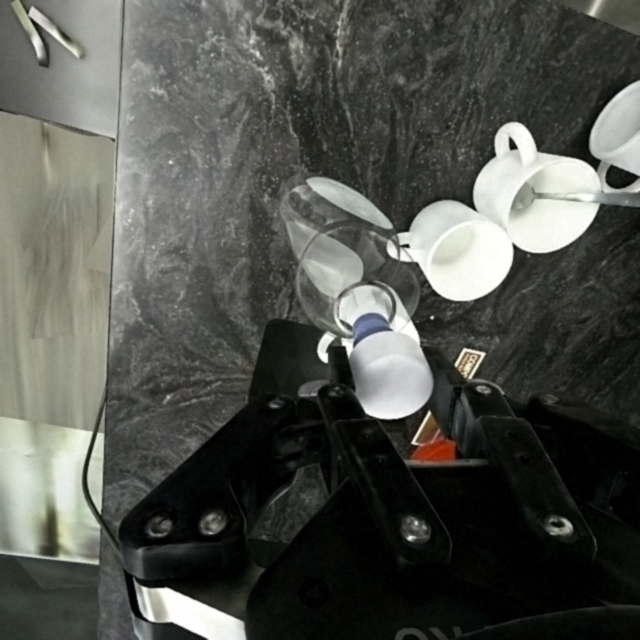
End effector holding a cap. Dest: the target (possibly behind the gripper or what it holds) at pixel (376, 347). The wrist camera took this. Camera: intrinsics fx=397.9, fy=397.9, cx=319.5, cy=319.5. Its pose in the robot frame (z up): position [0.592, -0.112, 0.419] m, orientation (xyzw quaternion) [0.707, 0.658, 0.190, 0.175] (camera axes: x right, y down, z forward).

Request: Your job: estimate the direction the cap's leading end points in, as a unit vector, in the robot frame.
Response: [0.00, -0.01, -1.00]
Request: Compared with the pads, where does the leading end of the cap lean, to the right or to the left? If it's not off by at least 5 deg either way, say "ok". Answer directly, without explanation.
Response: ok
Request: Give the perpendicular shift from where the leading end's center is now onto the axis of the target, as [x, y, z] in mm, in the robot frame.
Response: [-2.8, -2.4, 0.0]
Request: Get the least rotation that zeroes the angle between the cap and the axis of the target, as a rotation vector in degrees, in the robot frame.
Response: [0, 0, 0]
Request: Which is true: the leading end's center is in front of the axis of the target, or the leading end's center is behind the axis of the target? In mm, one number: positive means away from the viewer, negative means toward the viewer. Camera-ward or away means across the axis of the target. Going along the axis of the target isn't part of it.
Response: 3.3
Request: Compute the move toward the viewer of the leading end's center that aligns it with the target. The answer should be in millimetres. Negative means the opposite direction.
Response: 3.3
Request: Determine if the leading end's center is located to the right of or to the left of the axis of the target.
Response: right
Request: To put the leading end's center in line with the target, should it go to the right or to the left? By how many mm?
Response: left, 1.6 mm
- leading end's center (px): (385, 363)
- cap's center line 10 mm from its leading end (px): (389, 377)
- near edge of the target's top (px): (370, 327)
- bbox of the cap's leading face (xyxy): [347, 330, 423, 392]
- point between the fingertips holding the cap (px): (385, 365)
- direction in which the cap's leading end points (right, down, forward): [-0.05, -0.49, 0.87]
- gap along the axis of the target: 8.4 mm
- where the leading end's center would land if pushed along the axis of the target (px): (381, 351)
